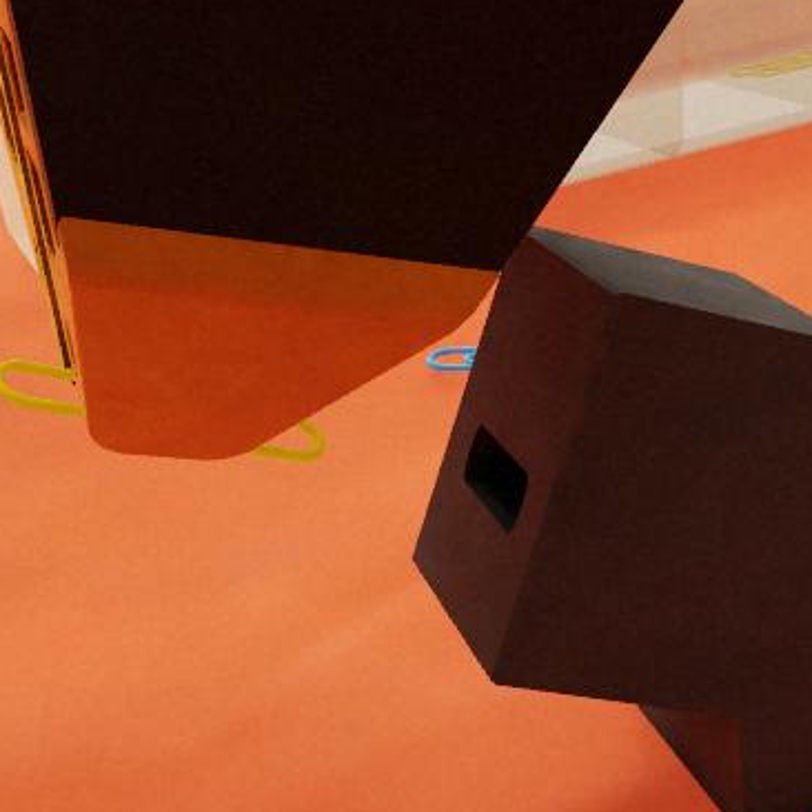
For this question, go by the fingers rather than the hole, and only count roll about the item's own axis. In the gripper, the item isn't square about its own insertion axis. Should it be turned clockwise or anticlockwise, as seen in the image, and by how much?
anticlockwise, 9.9°
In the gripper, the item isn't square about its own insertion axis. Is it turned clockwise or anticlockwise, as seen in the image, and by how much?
clockwise, 9.9°
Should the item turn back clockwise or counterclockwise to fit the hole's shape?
counterclockwise
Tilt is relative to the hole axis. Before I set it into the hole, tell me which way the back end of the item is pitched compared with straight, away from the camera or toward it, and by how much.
Toward the camera by 3.4°
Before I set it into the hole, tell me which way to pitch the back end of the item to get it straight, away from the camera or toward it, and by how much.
Away from the camera by 3.4°
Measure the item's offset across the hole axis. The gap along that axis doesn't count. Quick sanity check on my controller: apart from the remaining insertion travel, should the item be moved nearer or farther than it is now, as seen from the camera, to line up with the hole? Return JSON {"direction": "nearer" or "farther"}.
{"direction": "nearer"}
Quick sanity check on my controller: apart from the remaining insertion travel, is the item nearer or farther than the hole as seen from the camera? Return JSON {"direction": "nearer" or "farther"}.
{"direction": "farther"}
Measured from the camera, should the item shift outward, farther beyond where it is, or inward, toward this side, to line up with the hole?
Inward
